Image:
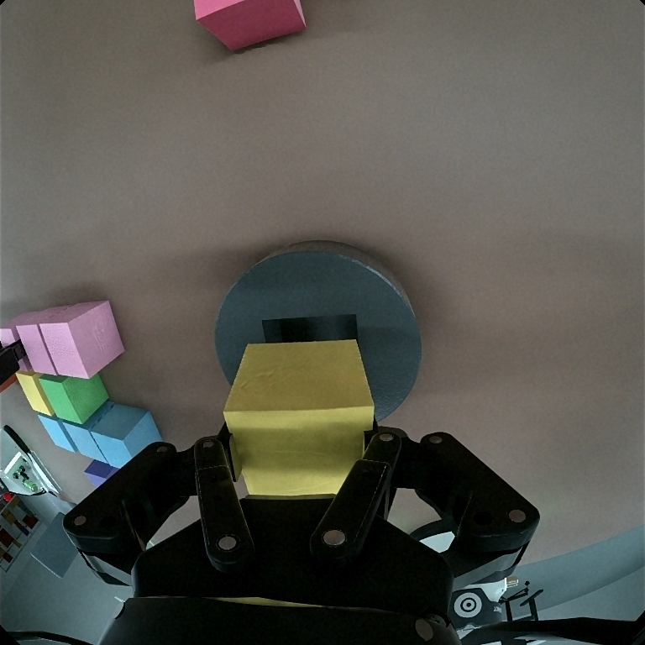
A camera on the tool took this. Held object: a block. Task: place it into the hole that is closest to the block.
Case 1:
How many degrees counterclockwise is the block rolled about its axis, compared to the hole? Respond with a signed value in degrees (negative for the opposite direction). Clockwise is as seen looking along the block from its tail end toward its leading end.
-5

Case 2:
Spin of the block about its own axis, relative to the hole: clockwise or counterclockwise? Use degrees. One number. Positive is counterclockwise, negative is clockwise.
-5

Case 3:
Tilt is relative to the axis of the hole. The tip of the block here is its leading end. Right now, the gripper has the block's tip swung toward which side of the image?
Left

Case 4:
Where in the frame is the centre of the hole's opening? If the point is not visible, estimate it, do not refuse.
(313, 358)

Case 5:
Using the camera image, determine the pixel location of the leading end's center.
(304, 384)

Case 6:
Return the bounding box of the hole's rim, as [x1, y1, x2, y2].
[260, 314, 362, 394]

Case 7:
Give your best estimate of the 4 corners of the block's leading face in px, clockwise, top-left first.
(246, 343), (356, 338), (354, 418), (261, 421)

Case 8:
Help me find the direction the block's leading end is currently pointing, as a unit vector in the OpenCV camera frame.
[-0.03, -0.42, 0.91]

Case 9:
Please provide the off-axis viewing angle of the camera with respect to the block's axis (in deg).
36

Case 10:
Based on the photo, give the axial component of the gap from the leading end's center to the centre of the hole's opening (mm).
32.2

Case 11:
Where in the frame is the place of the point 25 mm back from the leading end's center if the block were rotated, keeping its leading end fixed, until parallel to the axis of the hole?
(296, 410)

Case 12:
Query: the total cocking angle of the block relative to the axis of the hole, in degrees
9
